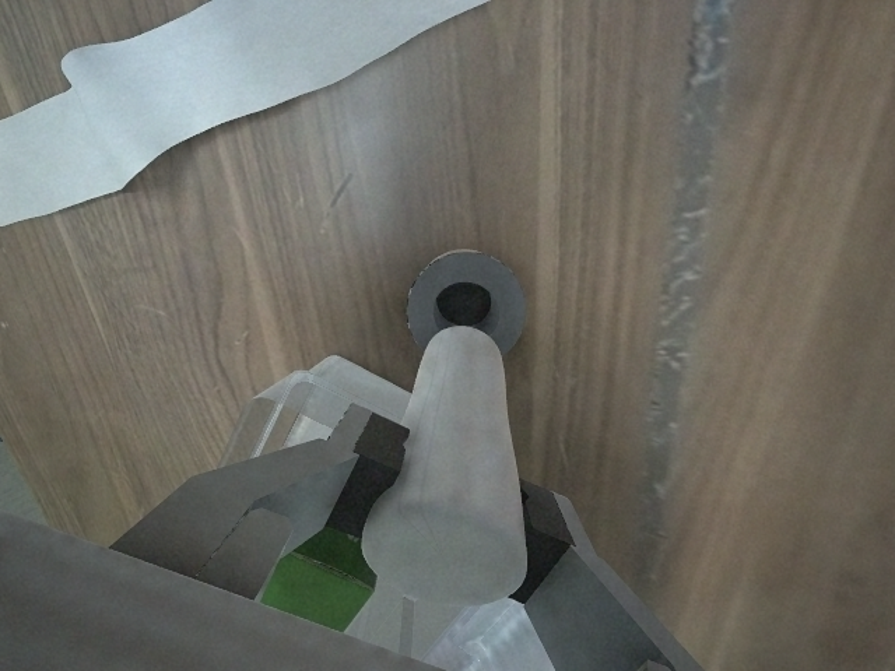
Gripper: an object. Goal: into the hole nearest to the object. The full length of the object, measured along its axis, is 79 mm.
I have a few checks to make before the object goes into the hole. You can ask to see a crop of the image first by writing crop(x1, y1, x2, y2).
crop(230, 160, 680, 610)
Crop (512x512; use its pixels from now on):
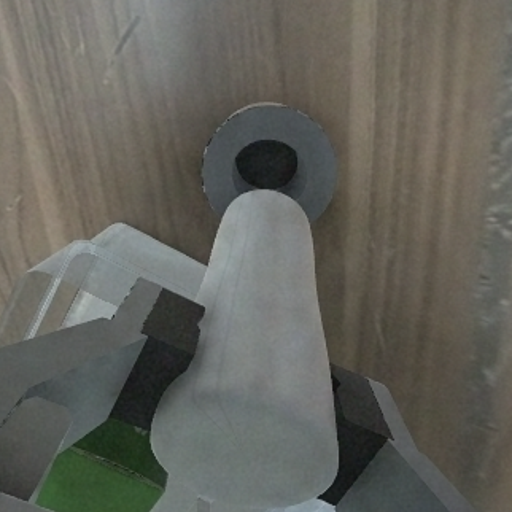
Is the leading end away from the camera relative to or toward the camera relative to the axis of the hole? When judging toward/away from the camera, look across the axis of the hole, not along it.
away
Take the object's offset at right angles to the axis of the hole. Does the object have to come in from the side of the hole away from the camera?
Yes
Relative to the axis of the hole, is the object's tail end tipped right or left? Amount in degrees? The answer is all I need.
5.8° left
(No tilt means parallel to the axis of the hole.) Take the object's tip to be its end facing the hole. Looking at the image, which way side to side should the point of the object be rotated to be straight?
Left
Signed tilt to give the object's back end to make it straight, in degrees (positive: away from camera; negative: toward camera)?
-6.5°
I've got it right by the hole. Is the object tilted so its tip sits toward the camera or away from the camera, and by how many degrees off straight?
Tip toward the camera, 6.5°
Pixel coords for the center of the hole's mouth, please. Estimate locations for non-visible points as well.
(269, 175)
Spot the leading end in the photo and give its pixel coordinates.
(266, 225)
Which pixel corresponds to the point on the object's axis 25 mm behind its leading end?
(262, 265)
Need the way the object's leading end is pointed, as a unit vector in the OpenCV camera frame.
[0.09, -0.41, 0.91]
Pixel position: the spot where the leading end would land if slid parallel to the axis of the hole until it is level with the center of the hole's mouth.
(264, 202)
